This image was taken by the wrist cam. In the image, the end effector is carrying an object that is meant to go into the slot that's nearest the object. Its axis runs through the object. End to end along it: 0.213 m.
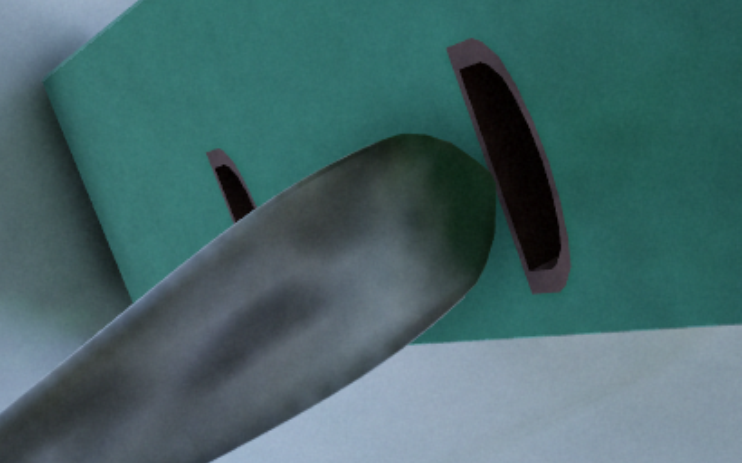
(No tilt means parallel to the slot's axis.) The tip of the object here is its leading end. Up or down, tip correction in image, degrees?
Down 7°
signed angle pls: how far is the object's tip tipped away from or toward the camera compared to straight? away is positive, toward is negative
-8°
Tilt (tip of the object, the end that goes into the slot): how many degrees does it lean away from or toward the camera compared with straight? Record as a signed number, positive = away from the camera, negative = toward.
-8°
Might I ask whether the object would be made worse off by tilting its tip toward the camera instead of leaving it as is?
Yes
